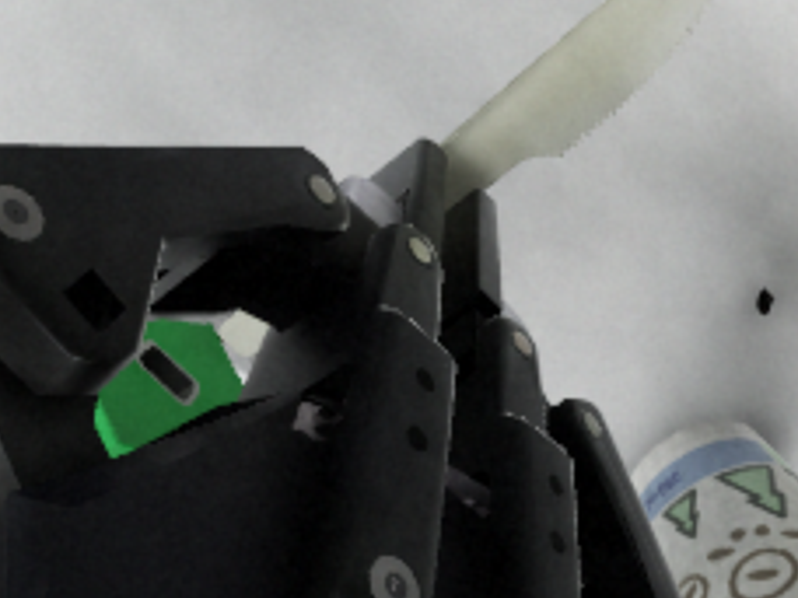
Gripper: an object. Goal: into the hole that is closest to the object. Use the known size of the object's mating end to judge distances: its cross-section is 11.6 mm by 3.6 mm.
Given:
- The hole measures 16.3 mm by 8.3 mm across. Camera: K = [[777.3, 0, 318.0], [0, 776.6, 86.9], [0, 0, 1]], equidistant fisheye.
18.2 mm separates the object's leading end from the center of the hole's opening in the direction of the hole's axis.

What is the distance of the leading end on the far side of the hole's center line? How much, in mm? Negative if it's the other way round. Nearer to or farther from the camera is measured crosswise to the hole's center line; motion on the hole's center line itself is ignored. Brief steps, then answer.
Leading end at (231, 343), hole at (167, 372)
Gap along the axis ≈ 18.2 mm
Pushed straight in, it lands at (188, 376)
Its miss has a component of 13.7 px further from the camera
Scale that way ≈ 2.67 px/mm
Offset = 13.7 / 2.67 = 5.1 mm
Answer: +5.1
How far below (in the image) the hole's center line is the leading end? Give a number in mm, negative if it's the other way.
+3.9
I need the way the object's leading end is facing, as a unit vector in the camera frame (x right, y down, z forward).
[-0.68, 0.63, 0.38]
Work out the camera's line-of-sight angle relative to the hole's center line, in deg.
46
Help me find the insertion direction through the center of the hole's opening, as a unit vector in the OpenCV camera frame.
[-0.67, 0.65, 0.37]
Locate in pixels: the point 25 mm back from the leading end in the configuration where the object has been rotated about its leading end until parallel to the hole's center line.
(299, 291)
